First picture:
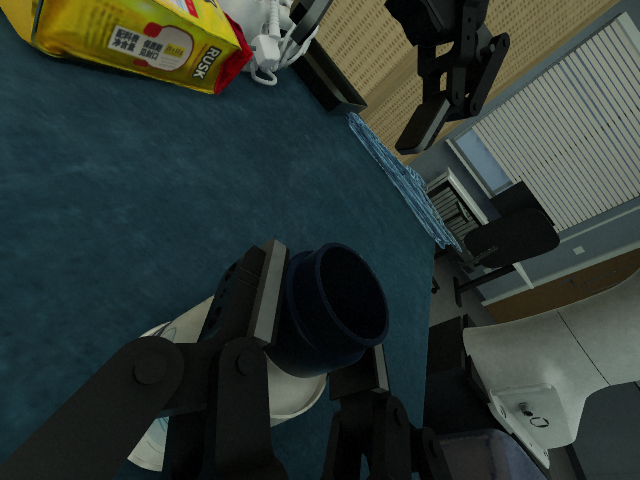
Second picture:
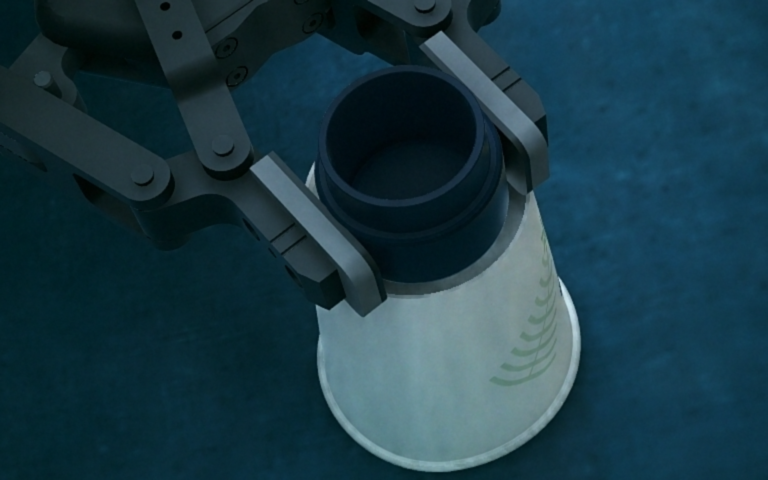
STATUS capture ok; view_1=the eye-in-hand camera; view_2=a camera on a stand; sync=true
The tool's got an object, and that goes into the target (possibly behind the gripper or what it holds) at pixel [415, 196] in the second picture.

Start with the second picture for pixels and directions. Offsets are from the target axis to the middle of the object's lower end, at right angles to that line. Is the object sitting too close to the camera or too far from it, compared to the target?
Too close
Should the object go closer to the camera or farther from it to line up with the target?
Farther
